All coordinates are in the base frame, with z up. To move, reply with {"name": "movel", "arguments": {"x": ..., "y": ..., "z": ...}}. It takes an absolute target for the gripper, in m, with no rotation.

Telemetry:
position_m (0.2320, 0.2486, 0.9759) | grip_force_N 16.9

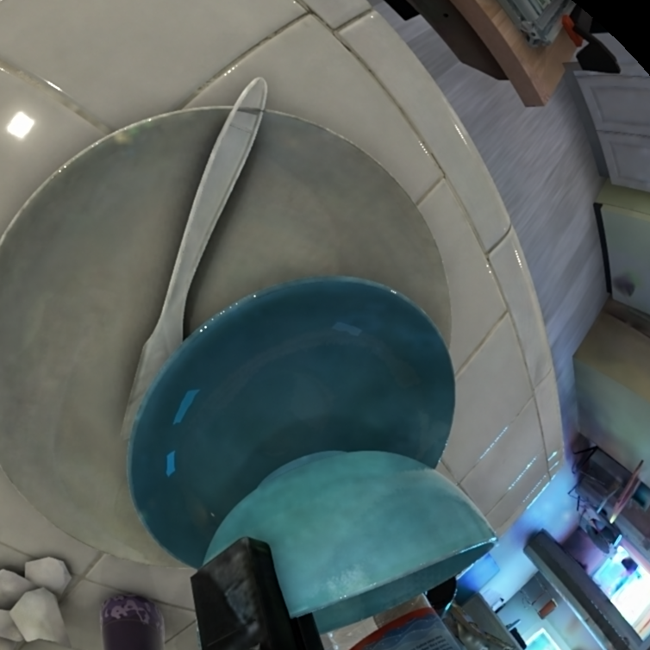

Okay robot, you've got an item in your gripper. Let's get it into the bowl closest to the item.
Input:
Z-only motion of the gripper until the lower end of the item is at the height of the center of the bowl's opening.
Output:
{"name": "movel", "arguments": {"x": 0.2320, "y": 0.2486, "z": 0.9688}}
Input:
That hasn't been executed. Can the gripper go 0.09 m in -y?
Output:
{"name": "movel", "arguments": {"x": 0.2320, "y": 0.1586, "z": 0.9759}}
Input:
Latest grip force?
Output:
16.9 N
